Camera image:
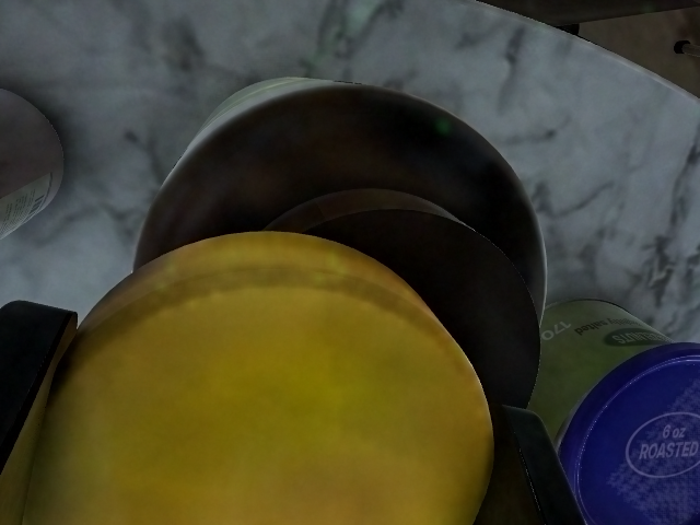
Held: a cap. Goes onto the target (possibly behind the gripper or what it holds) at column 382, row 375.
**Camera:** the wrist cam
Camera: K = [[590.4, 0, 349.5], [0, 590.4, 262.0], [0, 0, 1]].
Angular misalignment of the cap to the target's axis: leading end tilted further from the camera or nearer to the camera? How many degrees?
1° nearer
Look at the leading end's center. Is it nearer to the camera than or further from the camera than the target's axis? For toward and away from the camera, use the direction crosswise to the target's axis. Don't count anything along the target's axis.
Further
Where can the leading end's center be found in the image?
x=265, y=423
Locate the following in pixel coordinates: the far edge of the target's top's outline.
x=412, y=508
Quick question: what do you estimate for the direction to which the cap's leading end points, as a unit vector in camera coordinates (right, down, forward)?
[-0.18, -0.31, 0.93]
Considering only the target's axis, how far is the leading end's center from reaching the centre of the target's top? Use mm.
2.8 mm
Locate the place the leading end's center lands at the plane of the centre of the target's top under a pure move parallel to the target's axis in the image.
x=264, y=412
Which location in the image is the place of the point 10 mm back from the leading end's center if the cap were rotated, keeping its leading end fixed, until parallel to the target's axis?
x=269, y=469
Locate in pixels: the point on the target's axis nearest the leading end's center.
x=387, y=384
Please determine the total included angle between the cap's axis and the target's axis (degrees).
1
